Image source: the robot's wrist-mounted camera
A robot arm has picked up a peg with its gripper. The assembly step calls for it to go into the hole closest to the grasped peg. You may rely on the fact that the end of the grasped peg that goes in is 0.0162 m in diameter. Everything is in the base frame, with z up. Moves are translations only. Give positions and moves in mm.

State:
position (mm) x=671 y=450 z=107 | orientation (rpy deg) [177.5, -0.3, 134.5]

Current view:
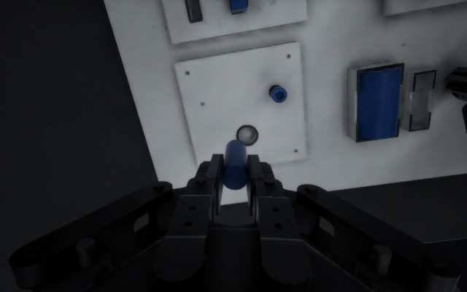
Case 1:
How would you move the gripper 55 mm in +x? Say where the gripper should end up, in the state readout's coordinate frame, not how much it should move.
x=726 y=450 z=107
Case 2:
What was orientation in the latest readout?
[177.5, -0.3, 134.5]
